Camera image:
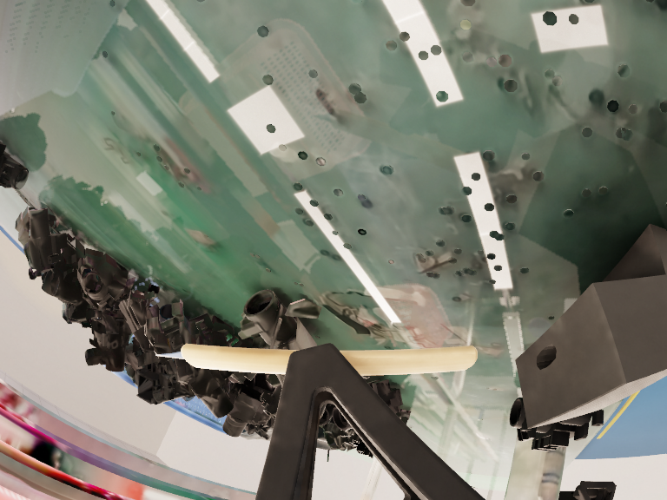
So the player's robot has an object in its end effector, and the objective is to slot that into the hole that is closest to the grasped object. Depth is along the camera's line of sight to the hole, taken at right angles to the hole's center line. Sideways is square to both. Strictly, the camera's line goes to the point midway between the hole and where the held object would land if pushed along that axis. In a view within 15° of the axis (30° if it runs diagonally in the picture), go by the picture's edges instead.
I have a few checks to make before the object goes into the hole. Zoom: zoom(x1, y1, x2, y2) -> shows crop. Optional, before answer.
zoom(270, 180, 590, 500)
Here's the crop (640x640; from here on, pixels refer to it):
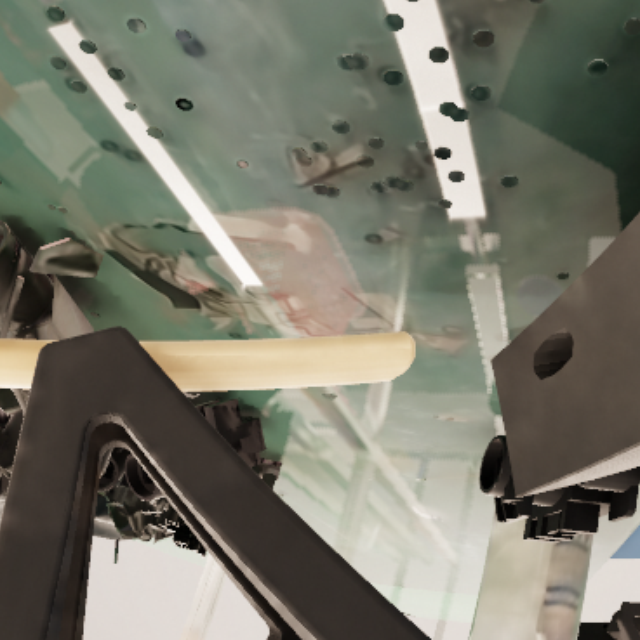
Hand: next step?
Move the object 3.3 mm down in the image and 2.4 mm closer to the camera. Then guide it straight in.
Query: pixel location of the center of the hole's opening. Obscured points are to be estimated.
(552, 354)
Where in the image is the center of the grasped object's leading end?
(405, 356)
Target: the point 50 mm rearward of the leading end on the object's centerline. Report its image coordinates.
(120, 367)
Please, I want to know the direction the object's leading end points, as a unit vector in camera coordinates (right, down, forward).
[1.00, -0.02, -0.06]
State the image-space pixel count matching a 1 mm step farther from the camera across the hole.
2.7
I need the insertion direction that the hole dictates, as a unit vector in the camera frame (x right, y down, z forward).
[1.00, -0.03, -0.05]
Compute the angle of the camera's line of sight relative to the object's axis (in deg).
70.5 degrees
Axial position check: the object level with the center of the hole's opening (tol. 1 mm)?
no
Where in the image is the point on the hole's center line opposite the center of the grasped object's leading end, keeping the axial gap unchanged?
(410, 374)
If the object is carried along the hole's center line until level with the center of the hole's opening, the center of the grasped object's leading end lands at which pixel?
(544, 338)
